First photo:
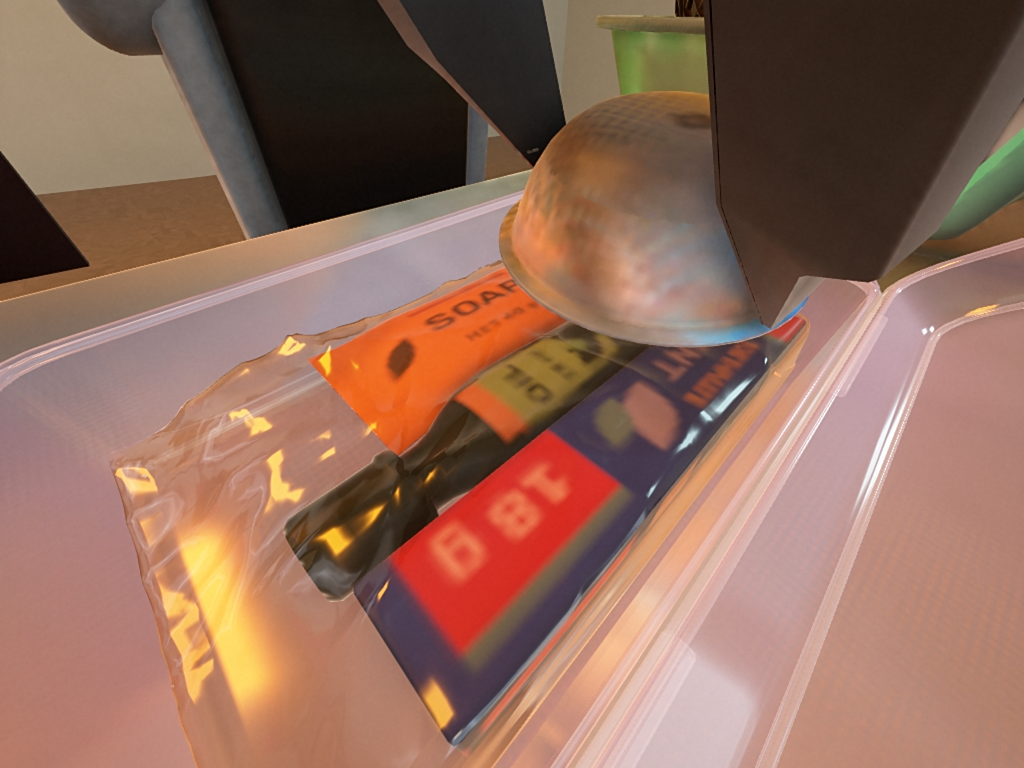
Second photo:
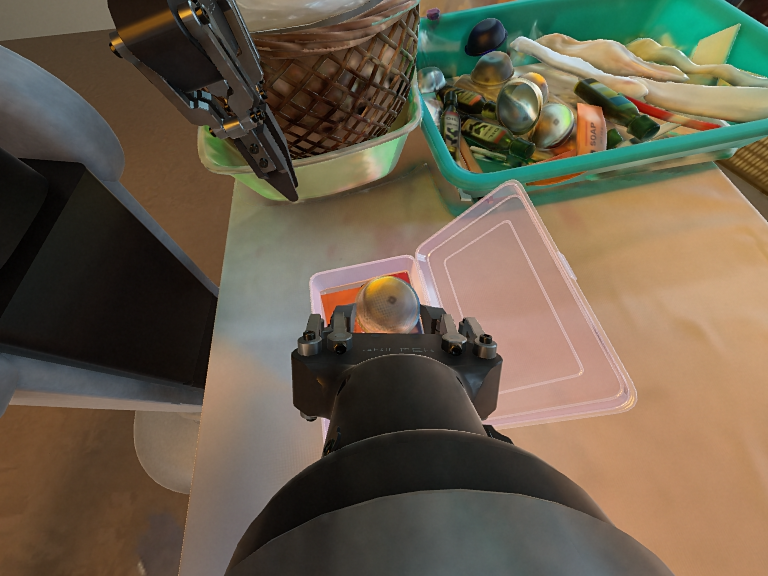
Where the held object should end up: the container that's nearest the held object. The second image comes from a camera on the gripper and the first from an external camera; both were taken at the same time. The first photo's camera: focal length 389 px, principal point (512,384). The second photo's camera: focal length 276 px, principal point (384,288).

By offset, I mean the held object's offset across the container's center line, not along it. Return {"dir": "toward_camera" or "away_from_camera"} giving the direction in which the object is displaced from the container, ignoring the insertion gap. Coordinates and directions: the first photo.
{"dir": "away_from_camera"}

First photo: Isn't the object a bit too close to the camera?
No

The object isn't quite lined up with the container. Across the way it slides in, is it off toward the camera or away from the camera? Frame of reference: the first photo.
away

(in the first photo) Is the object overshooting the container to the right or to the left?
right

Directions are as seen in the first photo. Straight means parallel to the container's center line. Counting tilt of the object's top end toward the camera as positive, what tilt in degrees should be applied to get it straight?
-8°

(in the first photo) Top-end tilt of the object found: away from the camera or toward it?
The top end is tilted 8° toward the camera.
